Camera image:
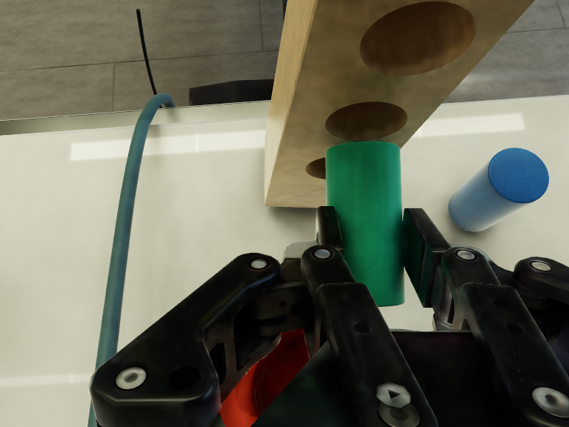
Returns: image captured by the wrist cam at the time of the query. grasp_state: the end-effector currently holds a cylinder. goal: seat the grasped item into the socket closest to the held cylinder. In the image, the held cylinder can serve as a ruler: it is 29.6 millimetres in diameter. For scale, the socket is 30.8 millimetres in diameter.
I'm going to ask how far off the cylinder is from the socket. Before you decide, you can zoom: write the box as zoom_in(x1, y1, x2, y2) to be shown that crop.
zoom_in(190, 80, 450, 340)
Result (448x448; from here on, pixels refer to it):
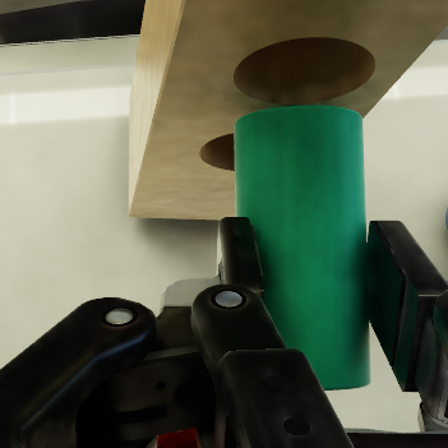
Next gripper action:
Tilt the cylinder's tail end 2 degrees to the right and 10 degrees toward the viewer, pivoting on its leading end. Move the cylinder 0.0020 m to the right and 0.0116 m toward the viewer. Then push it straight in.
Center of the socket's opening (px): (303, 73)
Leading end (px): (297, 120)
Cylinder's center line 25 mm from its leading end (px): (299, 226)
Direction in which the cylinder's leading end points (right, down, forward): [-0.01, -1.00, 0.09]
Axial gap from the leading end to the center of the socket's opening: 0.0059 m
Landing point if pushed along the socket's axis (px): (296, 97)
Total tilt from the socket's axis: 11 degrees
